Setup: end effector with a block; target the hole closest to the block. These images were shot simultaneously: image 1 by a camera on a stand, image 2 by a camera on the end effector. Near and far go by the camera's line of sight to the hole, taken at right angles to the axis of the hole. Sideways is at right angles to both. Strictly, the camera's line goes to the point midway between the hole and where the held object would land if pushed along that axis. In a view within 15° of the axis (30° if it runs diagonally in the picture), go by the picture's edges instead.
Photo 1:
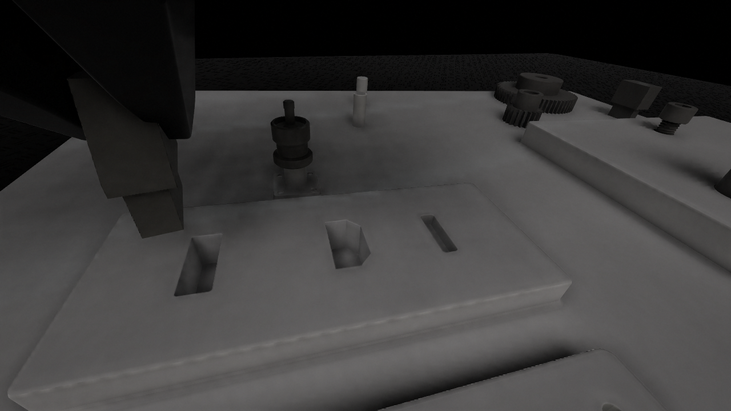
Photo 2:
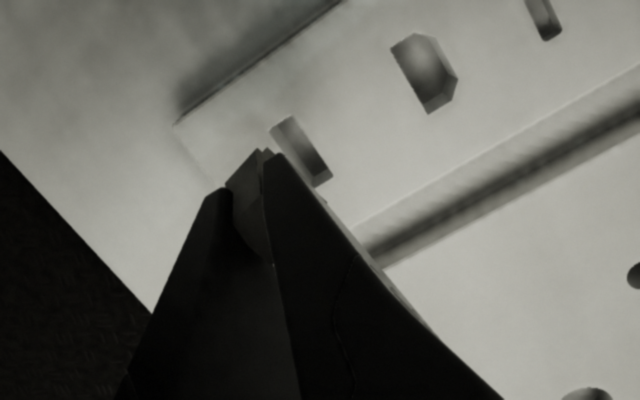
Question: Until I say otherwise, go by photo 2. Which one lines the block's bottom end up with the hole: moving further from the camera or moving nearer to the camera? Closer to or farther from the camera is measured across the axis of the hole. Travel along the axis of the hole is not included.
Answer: Nearer
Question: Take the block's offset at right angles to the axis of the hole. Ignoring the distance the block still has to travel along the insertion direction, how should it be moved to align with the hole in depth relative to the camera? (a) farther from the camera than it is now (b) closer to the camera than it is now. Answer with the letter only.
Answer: b
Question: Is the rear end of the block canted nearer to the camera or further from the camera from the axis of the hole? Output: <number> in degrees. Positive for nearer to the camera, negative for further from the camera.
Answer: 2
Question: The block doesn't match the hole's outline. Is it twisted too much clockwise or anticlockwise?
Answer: anticlockwise
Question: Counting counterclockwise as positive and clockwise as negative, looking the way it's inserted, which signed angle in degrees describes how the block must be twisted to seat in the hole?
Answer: -13°
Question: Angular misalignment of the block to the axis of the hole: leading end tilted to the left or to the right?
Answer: Right
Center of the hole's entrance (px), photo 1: (200, 261)
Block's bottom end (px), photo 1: (164, 208)
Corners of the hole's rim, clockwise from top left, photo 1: (192, 236), (222, 233), (211, 290), (173, 296)
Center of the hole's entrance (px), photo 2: (301, 153)
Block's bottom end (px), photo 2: (288, 184)
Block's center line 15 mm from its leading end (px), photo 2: (276, 208)
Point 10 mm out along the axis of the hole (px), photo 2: (297, 165)
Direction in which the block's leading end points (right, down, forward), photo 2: [0.09, -0.33, 0.94]
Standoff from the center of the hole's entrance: 17 mm
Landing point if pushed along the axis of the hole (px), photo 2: (296, 162)
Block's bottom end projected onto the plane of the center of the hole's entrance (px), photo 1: (189, 266)
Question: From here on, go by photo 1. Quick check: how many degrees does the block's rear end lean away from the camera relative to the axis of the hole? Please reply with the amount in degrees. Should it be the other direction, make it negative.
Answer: 3
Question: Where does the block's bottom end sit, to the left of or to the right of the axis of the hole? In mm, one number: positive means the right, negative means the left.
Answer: -3
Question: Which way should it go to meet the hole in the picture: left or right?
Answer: Right
